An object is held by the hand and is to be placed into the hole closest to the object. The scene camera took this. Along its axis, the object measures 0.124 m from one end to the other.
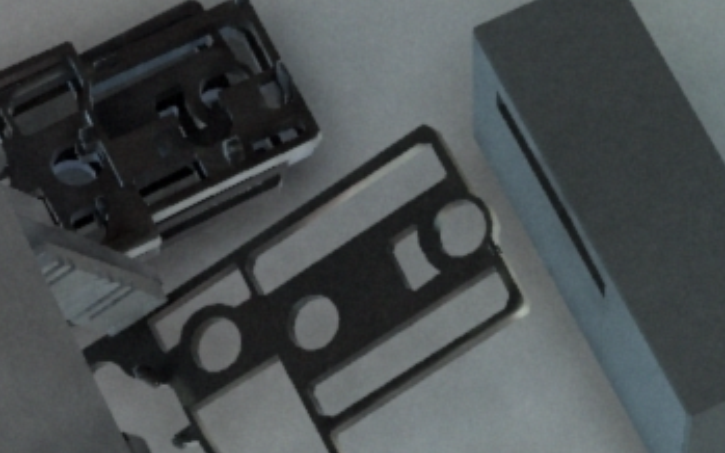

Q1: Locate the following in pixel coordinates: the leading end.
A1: [490, 207]
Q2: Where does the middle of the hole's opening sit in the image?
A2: [550, 192]
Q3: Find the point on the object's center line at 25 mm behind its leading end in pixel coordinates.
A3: [371, 284]
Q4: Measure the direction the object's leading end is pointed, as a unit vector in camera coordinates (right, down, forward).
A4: [0.82, -0.53, -0.22]
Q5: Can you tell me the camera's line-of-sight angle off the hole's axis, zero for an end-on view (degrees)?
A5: 78
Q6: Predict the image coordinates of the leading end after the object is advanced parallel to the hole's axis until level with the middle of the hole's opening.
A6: [565, 172]
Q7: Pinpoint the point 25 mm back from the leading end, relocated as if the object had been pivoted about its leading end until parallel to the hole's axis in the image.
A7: [359, 267]
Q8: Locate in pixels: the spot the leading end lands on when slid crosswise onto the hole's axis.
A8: [477, 226]
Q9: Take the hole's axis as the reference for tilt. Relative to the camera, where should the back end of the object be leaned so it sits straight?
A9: Toward the camera
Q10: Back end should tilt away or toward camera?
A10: toward
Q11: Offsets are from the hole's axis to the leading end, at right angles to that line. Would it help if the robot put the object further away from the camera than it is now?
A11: Yes
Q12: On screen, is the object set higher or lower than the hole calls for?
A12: higher
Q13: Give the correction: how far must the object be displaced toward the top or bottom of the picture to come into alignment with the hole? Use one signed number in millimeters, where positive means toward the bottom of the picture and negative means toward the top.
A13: +2.1 mm
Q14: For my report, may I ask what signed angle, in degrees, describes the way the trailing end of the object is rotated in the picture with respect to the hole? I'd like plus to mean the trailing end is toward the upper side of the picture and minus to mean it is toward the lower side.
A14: -8°
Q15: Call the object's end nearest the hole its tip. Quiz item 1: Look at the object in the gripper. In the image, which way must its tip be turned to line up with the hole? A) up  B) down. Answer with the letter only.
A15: B
